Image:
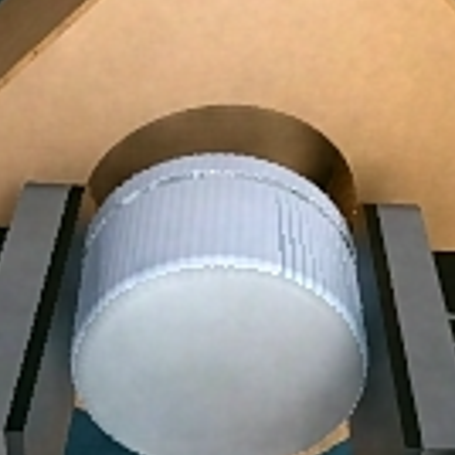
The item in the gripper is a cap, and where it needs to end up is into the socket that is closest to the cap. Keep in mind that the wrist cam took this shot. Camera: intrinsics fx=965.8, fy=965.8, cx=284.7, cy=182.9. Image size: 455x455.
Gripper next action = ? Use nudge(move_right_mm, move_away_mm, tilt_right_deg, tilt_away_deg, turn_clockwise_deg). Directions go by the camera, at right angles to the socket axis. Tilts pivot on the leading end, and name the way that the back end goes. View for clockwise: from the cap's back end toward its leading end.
nudge(0.8, -2.2, 6, 8, 0)
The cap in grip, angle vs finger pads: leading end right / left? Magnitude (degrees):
0 degrees
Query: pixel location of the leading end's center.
(220, 265)
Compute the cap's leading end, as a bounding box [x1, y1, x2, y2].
[83, 152, 354, 362]
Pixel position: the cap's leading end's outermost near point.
(206, 152)
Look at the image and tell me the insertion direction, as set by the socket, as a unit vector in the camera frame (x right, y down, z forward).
[-0.15, -0.66, 0.74]
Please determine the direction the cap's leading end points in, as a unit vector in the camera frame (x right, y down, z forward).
[-0.03, -0.56, 0.83]
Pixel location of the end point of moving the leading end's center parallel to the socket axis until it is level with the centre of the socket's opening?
(215, 229)
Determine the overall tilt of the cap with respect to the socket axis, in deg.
10
